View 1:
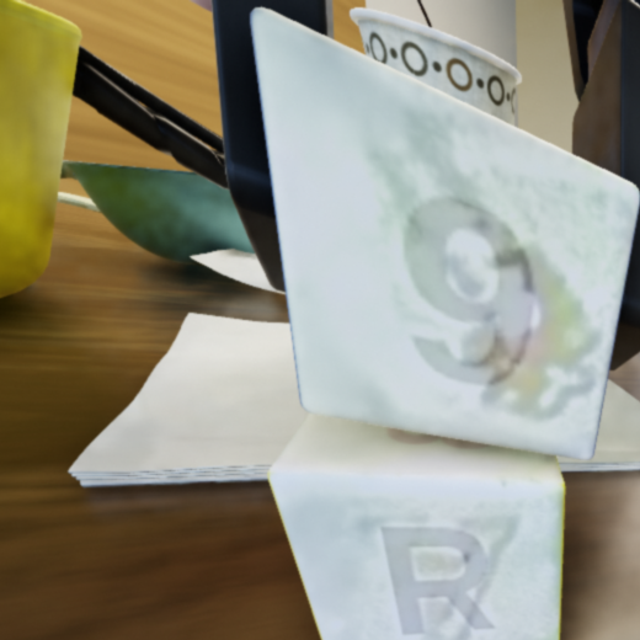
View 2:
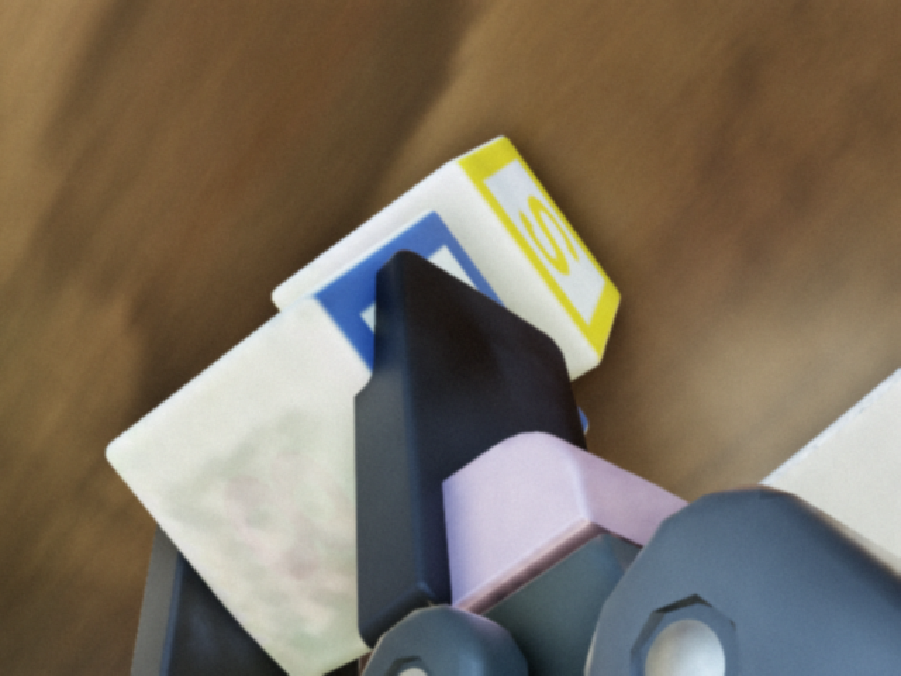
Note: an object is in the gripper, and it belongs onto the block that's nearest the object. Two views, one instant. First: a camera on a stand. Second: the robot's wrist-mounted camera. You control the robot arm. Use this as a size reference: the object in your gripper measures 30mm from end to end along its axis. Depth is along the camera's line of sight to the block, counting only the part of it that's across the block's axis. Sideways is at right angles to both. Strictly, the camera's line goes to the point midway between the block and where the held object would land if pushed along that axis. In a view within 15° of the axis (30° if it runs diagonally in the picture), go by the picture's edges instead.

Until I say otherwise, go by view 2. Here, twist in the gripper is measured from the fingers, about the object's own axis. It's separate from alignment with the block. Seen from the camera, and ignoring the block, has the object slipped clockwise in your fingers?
Yes

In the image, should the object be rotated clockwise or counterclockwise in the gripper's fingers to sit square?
counterclockwise

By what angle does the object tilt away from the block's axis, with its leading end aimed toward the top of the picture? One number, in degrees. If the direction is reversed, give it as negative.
5

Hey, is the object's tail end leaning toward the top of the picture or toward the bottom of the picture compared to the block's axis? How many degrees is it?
Down, 5 degrees

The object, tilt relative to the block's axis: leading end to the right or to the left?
Right

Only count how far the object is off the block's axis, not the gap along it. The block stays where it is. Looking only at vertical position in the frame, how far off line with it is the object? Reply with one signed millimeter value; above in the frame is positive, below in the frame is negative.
-5 mm

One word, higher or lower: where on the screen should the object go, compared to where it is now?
higher

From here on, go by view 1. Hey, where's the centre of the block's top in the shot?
(437, 430)

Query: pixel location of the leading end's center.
(468, 404)

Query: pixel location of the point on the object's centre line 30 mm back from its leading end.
(481, 131)

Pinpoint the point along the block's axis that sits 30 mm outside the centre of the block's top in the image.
(395, 133)

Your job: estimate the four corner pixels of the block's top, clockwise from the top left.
(322, 384), (543, 405), (566, 482), (257, 473)

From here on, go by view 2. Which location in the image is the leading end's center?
(417, 379)

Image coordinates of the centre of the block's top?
(429, 328)

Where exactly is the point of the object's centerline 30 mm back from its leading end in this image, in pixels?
(299, 512)

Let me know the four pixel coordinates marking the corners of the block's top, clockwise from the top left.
(264, 296), (450, 151), (604, 363), (409, 486)

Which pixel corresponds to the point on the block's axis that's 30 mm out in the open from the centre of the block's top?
(342, 420)

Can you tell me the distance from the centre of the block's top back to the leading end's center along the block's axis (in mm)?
3 mm

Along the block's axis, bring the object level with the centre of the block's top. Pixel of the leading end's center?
(423, 372)

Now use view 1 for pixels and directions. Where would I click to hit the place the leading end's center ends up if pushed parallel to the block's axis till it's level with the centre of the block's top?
(470, 422)

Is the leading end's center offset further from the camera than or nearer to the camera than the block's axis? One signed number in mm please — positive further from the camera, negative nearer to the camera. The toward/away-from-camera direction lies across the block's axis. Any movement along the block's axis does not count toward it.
4
